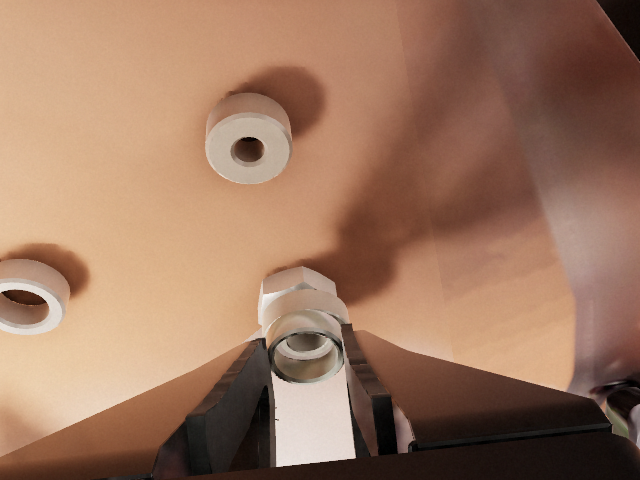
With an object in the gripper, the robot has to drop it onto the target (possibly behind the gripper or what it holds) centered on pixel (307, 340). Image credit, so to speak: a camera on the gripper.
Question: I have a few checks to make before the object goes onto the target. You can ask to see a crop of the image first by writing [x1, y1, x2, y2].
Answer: [230, 200, 420, 390]
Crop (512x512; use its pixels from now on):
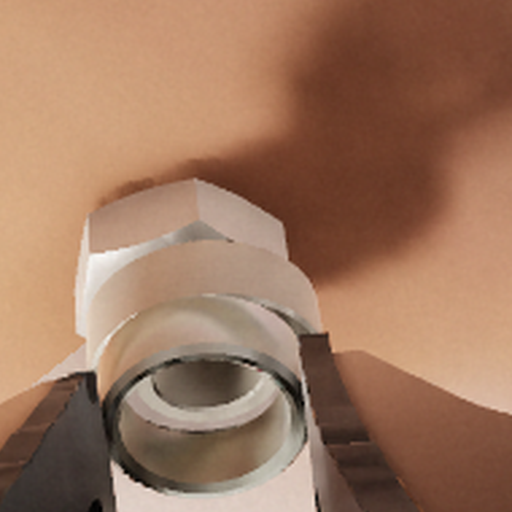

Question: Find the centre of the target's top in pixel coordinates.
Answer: (208,377)

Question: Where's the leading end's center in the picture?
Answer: (201,369)

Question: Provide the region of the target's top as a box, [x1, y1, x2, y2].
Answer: [90, 298, 328, 450]

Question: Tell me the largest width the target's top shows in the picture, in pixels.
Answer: 239 px

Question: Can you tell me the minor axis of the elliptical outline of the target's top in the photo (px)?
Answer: 151 px

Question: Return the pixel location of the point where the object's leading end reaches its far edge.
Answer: (208,443)

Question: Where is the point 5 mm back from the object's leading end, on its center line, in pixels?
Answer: (204,411)

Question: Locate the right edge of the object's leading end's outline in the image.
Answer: (305,360)

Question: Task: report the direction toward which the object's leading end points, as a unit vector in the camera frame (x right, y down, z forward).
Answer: [-0.06, -0.57, 0.82]

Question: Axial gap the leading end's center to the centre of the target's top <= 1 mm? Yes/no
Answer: No

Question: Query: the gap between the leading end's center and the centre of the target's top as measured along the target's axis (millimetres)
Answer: 5.7 mm

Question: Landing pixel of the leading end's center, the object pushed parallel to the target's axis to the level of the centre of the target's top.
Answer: (197,318)

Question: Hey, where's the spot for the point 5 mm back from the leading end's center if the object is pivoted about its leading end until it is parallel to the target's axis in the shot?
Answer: (206,417)

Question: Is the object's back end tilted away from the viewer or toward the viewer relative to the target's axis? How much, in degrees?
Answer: Toward, 8°

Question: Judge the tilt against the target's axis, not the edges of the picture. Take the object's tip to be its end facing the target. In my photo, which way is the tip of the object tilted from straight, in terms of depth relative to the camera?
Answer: Away from the camera

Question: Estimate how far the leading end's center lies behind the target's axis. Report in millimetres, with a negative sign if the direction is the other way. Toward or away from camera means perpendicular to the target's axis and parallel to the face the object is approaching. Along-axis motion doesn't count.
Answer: -8.3

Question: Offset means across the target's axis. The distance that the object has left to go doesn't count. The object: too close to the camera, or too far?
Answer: Too close

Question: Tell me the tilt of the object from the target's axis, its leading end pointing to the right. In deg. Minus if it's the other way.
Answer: 1

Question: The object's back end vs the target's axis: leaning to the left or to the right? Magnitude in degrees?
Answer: Left, 1°
